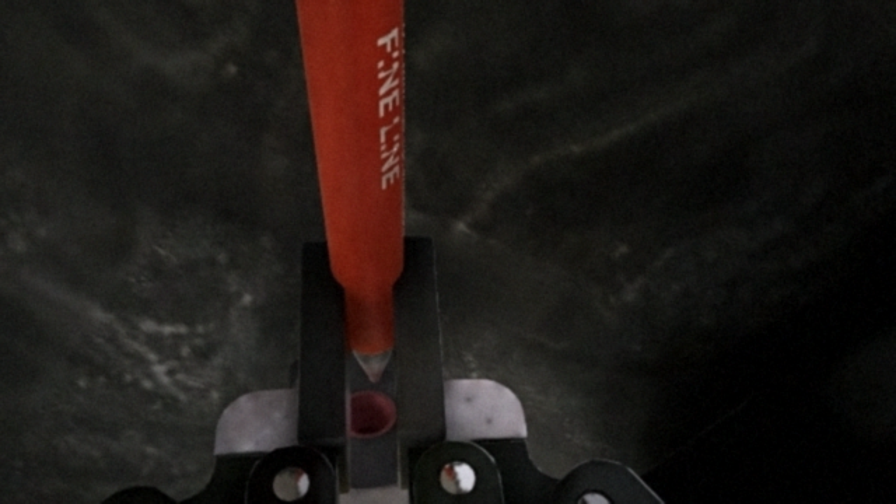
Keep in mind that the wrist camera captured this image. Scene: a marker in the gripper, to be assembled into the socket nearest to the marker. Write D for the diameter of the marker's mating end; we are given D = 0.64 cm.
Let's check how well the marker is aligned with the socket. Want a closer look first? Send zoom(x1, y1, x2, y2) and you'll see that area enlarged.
zoom(260, 210, 510, 460)
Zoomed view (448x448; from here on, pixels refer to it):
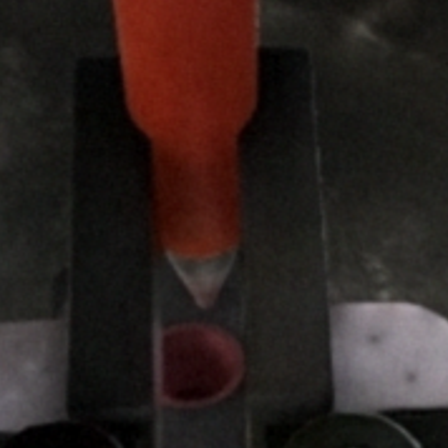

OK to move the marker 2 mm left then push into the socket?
Not yet. Tilt the marker's tail end 16° farther from the camera, pivoting on its leading end. Then make that move, and guide it straight in.
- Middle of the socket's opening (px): (191, 364)
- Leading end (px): (205, 303)
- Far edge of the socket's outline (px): (189, 329)
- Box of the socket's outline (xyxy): [145, 329, 236, 400]
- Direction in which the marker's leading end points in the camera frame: [-0.04, 0.57, 0.82]
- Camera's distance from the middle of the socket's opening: 18.2 cm
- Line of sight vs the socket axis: 40°
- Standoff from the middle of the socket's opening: 11 mm
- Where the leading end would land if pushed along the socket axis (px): (208, 362)
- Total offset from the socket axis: 2 mm
